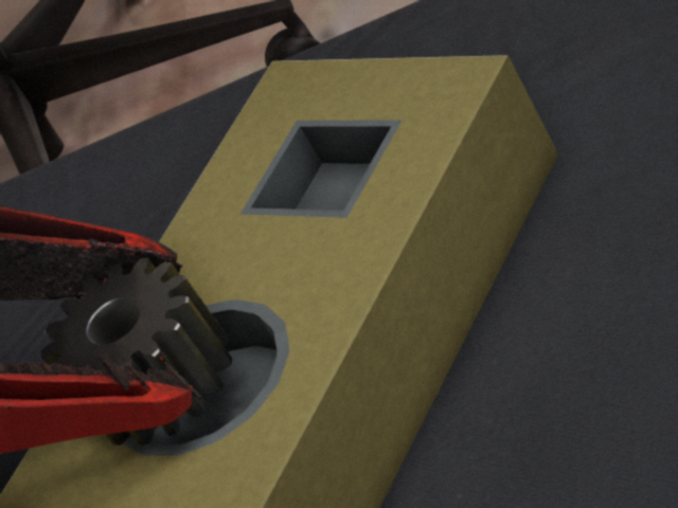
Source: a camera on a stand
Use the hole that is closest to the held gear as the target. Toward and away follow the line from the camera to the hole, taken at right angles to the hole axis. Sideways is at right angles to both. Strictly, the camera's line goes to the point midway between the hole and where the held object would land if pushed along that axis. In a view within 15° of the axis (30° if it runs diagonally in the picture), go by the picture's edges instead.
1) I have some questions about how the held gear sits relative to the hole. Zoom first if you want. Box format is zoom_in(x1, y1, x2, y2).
zoom_in(0, 108, 400, 508)
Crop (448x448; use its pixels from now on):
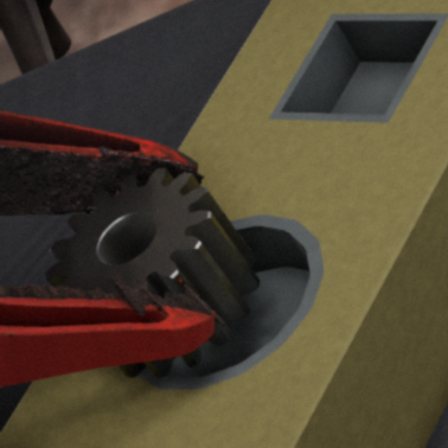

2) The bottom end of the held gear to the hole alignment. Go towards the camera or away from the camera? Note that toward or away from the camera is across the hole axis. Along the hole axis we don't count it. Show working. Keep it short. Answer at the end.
Bottom at (179, 306), hole at (221, 300)
Gap along the axis ≈ 0.8 mm
Pushed straight in, it lands at (180, 308)
Its miss has a component of 17.7 px away from the camera
Scale that way ≈ 2.67 px/mm
Offset = 17.7 / 2.67 = 6.6 mm
So: Towards

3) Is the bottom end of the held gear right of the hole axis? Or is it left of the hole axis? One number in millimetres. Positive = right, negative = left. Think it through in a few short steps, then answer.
Bottom at (179, 306), hole at (221, 300)
Gap along the axis ≈ 0.8 mm
Pushed straight in, it lands at (180, 308)
Its miss has a component of 38.1 px left
Scale that way ≈ 4.34 px/mm
Offset = 38.1 / 4.34 = 8.8 mm
So: -8.8
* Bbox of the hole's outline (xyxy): [137, 227, 309, 377]
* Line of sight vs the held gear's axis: 51°
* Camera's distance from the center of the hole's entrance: 53.5 cm
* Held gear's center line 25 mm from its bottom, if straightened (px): (126, 236)
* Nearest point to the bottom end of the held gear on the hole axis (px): (220, 298)
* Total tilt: 1°
